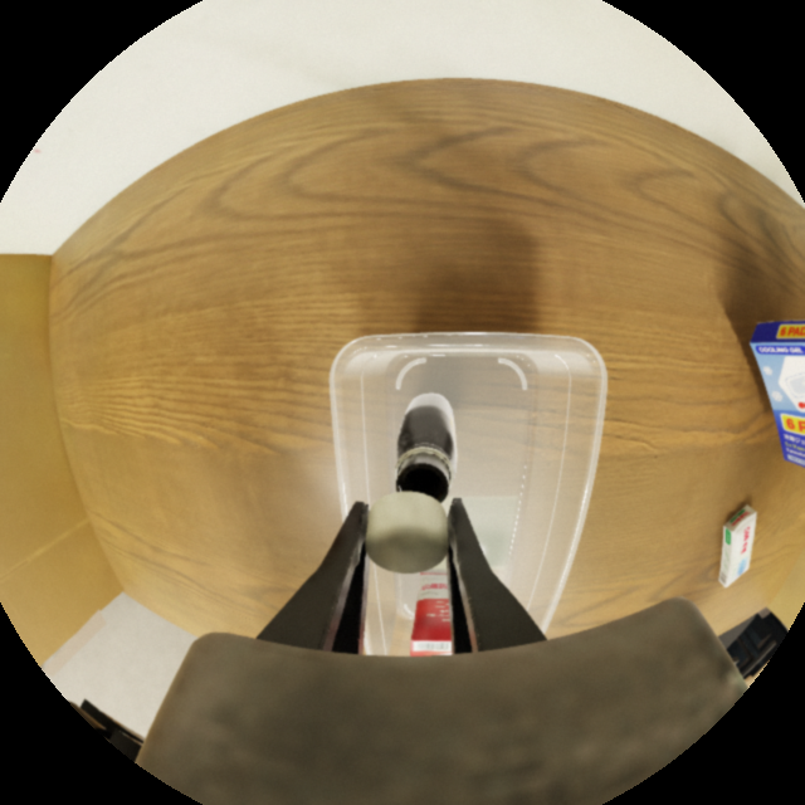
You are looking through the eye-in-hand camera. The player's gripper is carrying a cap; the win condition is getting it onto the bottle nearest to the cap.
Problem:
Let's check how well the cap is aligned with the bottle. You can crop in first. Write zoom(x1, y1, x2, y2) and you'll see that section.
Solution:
zoom(340, 430, 490, 580)
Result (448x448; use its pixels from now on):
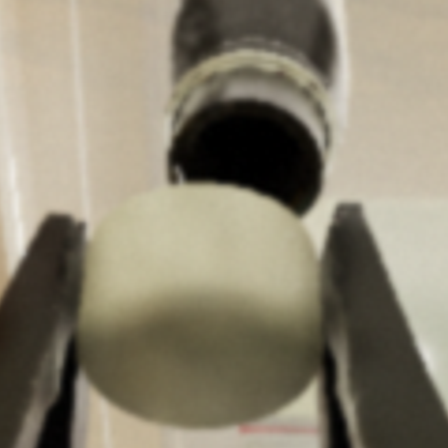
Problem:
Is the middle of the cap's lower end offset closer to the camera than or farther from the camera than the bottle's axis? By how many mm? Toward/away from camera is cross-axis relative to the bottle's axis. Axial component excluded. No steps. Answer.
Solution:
0.5 mm farther
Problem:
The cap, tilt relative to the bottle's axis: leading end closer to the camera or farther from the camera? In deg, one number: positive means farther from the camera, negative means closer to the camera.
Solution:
-11
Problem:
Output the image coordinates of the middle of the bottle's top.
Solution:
(244, 172)
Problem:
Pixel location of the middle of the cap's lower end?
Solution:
(201, 268)
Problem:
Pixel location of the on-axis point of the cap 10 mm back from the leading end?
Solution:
(200, 327)
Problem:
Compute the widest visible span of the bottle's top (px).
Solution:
159
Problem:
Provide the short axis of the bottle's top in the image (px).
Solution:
139
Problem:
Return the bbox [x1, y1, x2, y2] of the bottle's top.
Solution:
[165, 99, 324, 240]
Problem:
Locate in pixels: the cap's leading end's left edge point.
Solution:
(85, 255)
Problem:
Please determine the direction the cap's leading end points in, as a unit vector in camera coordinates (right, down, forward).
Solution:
[0.03, -0.41, 0.91]
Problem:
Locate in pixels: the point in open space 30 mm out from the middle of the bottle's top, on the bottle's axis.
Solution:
(224, 285)
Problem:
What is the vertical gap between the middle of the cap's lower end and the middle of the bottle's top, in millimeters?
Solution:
26.7
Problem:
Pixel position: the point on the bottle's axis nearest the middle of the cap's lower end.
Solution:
(227, 270)
